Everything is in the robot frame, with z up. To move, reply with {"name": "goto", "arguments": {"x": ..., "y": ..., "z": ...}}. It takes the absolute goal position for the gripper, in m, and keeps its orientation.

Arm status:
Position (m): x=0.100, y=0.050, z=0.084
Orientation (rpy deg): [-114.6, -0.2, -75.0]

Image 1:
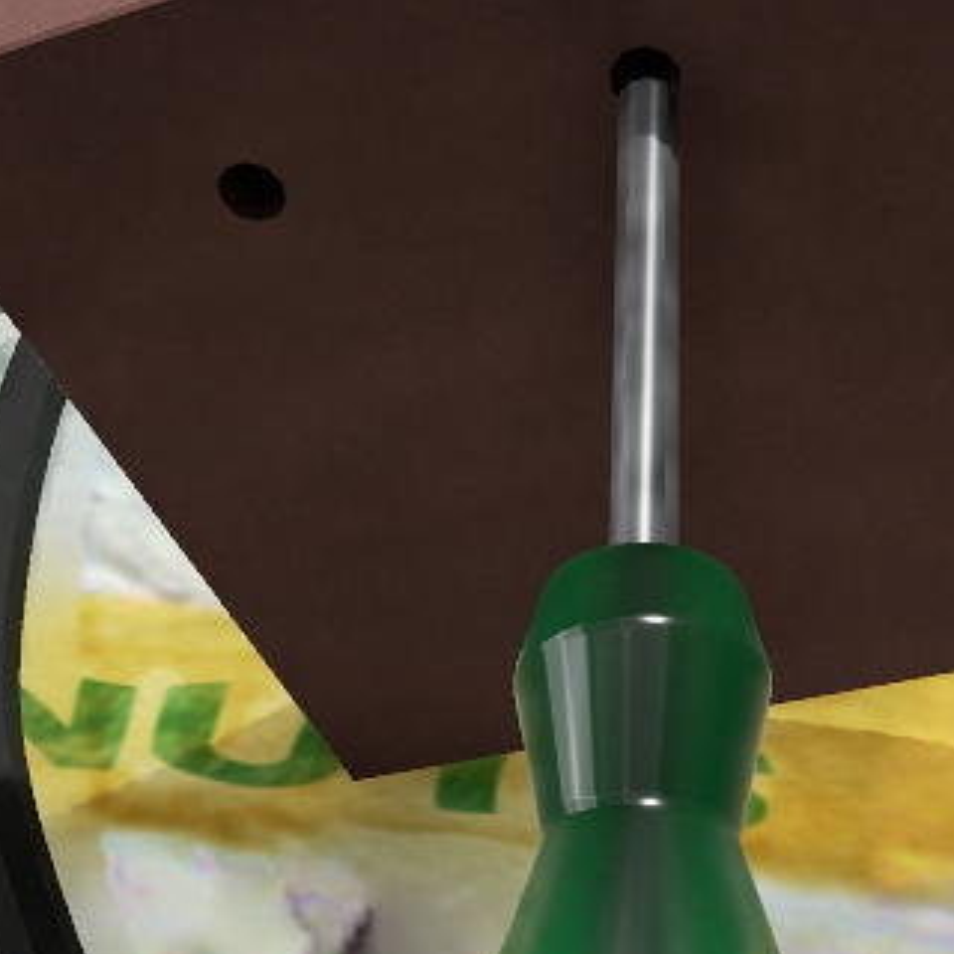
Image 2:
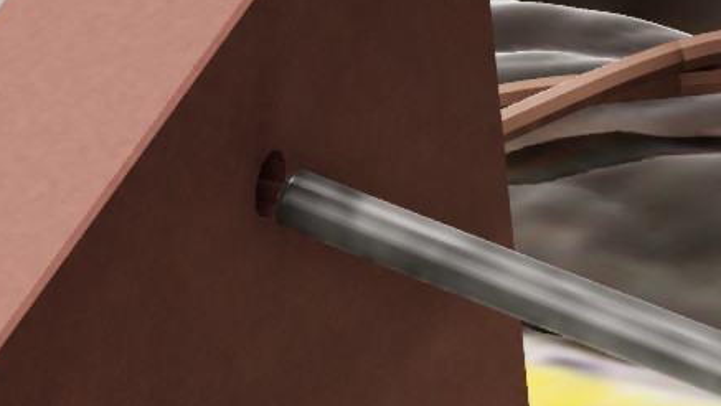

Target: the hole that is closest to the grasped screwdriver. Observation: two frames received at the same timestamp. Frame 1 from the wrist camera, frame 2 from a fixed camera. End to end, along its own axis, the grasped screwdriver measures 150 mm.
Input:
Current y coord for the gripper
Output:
0.050 m
